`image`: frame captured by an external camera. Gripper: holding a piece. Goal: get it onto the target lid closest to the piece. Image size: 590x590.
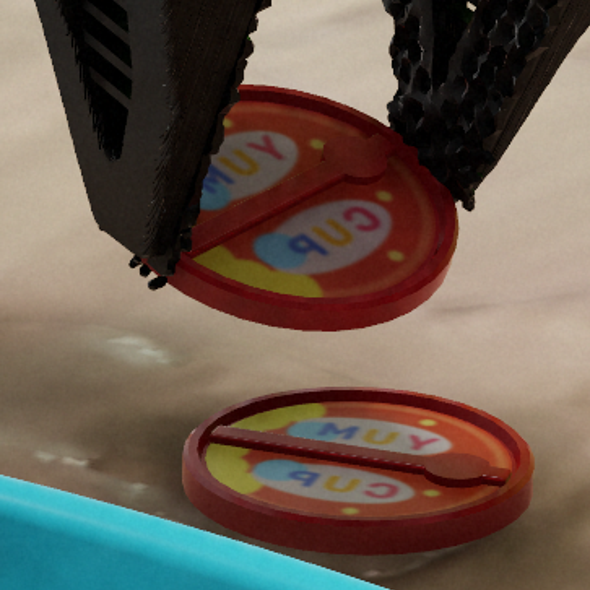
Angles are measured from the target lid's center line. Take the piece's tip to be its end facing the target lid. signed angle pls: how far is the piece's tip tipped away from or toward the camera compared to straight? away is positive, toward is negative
+18°
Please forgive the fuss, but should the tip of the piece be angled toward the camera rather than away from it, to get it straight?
Yes
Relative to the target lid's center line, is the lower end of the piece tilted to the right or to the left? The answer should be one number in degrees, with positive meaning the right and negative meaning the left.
-11
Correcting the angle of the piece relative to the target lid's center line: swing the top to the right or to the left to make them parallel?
left
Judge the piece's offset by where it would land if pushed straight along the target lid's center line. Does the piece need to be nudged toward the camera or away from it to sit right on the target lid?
Toward it
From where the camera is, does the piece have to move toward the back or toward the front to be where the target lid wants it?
front
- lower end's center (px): (281, 214)
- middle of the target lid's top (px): (359, 450)
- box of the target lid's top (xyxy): [183, 384, 534, 522]
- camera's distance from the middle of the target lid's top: 57.9 cm
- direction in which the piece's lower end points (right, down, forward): [-0.26, 0.75, 0.61]
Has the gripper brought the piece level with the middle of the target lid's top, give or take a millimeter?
no
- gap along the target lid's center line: 31.6 mm
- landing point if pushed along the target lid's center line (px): (275, 420)
